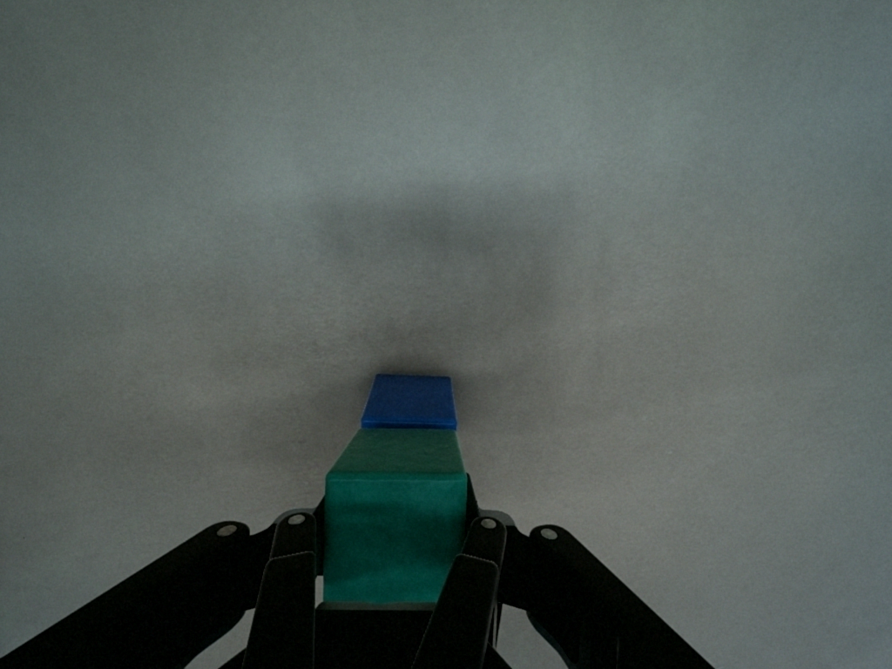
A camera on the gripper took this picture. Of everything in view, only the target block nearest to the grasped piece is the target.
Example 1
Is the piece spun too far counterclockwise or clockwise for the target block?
Counterclockwise
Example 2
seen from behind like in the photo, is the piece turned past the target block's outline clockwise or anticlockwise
anticlockwise
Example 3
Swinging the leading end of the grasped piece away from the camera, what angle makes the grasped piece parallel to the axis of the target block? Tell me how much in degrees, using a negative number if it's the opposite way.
-20
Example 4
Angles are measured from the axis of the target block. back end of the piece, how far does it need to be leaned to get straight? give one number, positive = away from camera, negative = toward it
+20°
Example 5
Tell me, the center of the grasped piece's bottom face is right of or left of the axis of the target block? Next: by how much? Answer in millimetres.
0.2 mm left
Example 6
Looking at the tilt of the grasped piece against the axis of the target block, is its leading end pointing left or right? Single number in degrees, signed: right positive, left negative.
2
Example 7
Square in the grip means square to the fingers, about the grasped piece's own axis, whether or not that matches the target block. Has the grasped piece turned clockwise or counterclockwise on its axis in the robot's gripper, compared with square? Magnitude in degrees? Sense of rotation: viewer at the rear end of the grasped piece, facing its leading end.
1° counterclockwise
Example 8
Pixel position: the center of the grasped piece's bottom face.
(406, 476)
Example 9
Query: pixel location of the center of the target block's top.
(407, 458)
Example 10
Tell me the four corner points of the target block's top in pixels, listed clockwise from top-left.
(360, 419), (457, 422), (450, 492), (362, 491)
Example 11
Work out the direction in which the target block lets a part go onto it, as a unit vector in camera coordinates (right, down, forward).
[-0.05, -0.36, 0.93]
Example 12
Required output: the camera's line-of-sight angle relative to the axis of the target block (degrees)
42
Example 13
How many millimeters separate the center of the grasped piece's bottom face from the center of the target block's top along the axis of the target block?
12.4 mm
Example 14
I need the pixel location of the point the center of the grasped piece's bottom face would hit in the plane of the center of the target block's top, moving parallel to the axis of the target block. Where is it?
(407, 458)
